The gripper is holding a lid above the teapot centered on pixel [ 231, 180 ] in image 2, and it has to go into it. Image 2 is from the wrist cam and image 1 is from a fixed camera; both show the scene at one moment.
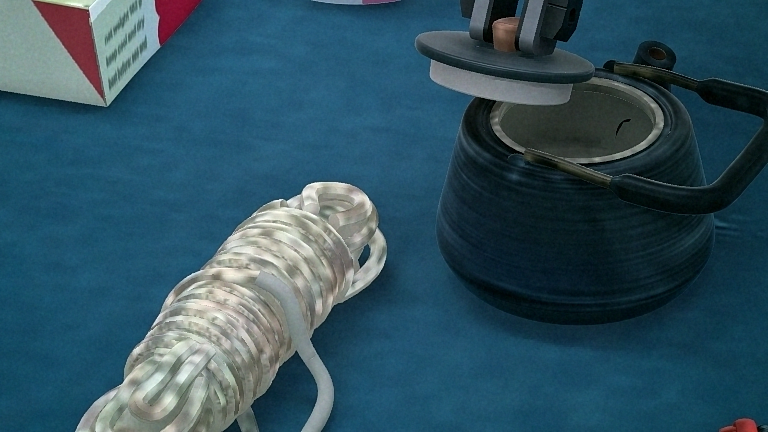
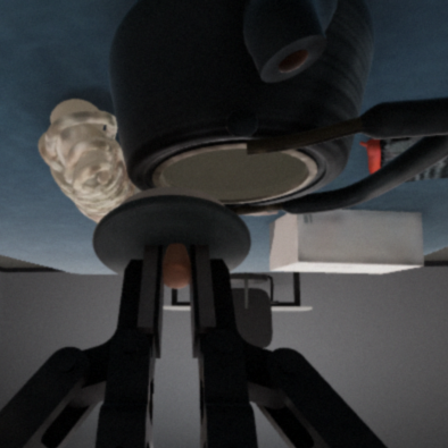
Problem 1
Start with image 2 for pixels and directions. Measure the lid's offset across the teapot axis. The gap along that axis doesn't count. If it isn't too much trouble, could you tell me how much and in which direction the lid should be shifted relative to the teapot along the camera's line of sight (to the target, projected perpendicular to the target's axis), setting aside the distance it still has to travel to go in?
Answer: 13.2 mm toward the camera
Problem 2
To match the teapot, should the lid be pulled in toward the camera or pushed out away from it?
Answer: Pulled in
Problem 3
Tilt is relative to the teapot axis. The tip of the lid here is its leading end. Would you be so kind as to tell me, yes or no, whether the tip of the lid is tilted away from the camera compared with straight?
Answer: Yes
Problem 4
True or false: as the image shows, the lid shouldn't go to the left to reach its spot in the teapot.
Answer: True
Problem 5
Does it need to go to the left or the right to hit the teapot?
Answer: right
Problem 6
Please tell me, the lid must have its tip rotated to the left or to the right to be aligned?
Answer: To the right.
